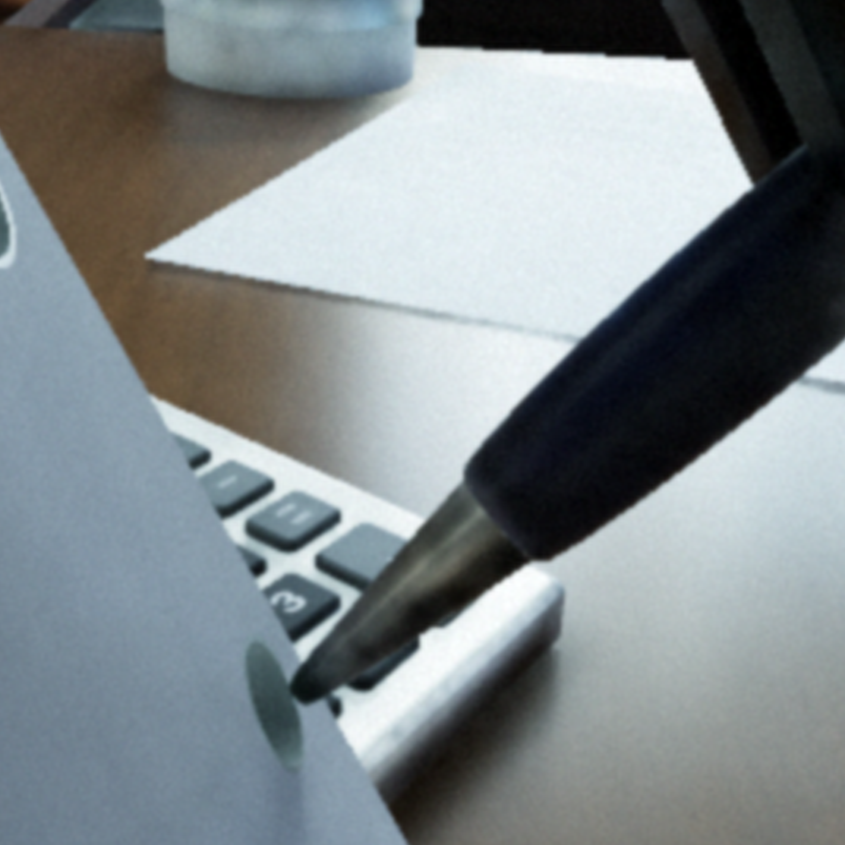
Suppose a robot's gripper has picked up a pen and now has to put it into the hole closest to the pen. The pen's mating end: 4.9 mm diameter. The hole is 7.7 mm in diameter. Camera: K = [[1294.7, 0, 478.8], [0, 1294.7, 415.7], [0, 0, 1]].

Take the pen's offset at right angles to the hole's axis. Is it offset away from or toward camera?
Away
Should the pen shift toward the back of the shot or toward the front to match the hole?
Toward the front
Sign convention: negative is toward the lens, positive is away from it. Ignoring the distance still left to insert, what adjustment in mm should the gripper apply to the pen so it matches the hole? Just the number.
-3
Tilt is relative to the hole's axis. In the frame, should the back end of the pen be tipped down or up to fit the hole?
down
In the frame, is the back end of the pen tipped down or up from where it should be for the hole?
up
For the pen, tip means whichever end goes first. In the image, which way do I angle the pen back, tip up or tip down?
Tip up
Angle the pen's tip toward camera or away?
toward
